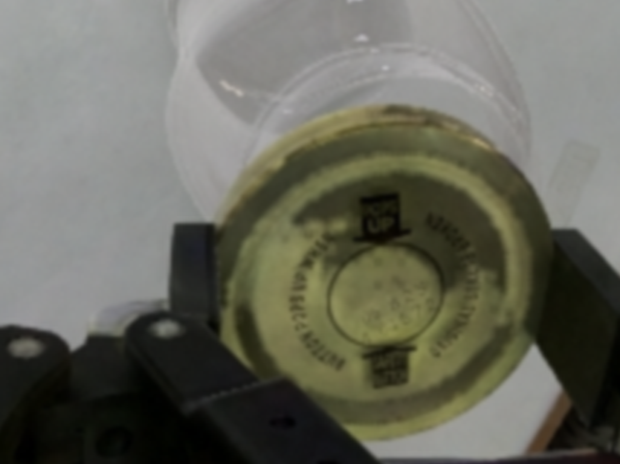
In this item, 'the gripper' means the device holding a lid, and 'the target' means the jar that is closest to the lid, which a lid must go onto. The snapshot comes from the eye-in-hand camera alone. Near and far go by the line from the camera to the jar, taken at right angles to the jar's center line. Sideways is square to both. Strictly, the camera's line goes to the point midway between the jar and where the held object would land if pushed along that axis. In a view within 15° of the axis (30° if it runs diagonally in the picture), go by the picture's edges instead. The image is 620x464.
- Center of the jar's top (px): (399, 216)
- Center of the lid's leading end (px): (374, 271)
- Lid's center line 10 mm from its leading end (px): (384, 295)
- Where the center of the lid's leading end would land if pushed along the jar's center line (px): (368, 254)
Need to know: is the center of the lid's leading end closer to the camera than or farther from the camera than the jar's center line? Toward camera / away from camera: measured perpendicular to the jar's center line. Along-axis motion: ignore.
Farther
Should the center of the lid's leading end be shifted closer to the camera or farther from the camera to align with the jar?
Closer
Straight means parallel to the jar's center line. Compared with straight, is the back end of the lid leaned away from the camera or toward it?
Toward the camera
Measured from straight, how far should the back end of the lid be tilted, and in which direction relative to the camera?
4°, away from the camera
